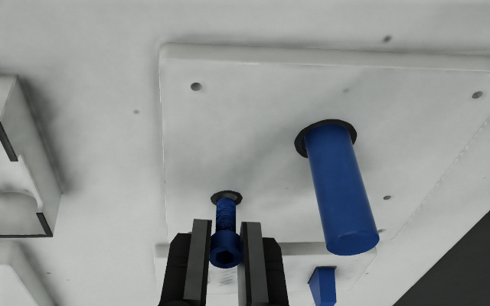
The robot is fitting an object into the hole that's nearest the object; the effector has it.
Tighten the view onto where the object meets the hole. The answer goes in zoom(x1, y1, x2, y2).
zoom(170, 170, 270, 270)
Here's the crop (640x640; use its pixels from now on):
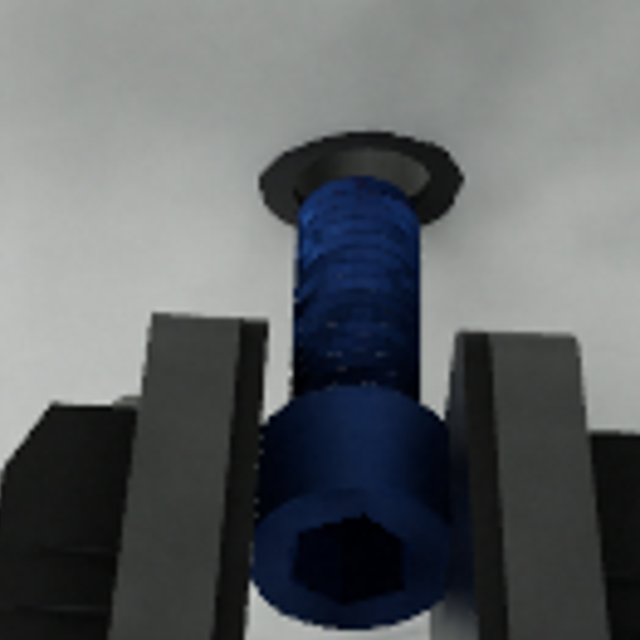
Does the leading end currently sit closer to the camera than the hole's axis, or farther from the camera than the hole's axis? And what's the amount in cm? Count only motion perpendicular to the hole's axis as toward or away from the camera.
Farther, 0.18 cm
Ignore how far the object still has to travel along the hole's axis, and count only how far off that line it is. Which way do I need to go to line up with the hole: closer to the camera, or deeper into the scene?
Closer to the camera.
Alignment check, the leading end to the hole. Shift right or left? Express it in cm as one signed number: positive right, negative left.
0.04
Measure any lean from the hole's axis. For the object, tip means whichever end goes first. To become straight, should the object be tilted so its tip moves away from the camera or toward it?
It should be tilted so its tip moves toward the camera.
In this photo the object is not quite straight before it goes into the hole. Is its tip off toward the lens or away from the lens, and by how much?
Away from the lens, 15°
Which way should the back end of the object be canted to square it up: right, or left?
It should be canted right.
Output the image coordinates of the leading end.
(358, 222)
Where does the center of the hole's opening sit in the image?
(362, 187)
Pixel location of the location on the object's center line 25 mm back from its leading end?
(353, 524)
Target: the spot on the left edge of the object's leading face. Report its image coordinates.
(295, 224)
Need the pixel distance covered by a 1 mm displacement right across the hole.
15.7
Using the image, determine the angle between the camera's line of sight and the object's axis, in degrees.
43 degrees
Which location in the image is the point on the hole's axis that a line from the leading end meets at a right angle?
(363, 206)
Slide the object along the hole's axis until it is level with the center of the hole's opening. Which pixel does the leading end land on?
(357, 202)
